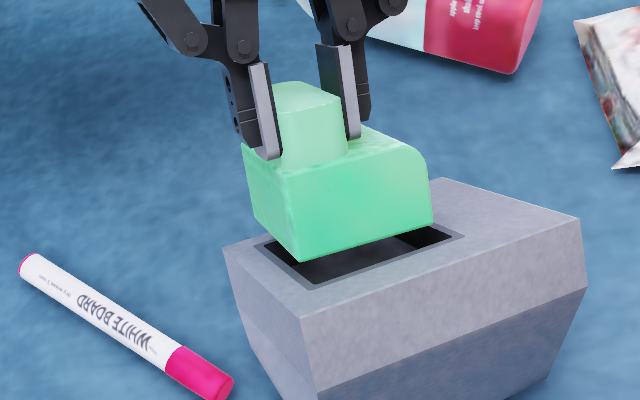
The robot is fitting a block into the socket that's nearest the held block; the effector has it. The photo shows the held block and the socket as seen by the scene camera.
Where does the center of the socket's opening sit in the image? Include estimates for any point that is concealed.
[352, 241]
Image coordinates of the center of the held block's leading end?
[339, 221]
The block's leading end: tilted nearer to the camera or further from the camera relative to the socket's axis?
Further
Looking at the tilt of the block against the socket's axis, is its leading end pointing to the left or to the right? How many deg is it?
3.0 degrees left
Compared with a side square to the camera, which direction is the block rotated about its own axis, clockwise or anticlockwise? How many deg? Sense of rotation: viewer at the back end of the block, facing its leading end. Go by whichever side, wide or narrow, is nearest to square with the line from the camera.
18.5 degrees anticlockwise
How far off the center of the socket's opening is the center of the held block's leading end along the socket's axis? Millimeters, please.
9.5 mm
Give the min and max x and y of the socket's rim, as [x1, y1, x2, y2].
[262, 206, 454, 285]
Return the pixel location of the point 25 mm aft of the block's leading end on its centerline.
[330, 167]
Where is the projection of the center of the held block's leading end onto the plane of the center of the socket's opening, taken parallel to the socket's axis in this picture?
[343, 241]
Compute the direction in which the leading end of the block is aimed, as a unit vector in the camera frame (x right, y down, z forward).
[0.15, 0.93, 0.32]
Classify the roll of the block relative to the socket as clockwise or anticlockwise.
Clockwise
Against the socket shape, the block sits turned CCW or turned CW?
CW
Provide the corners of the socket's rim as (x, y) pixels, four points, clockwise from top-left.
[262, 245], [382, 206], [454, 236], [314, 285]
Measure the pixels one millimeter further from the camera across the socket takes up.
0.7
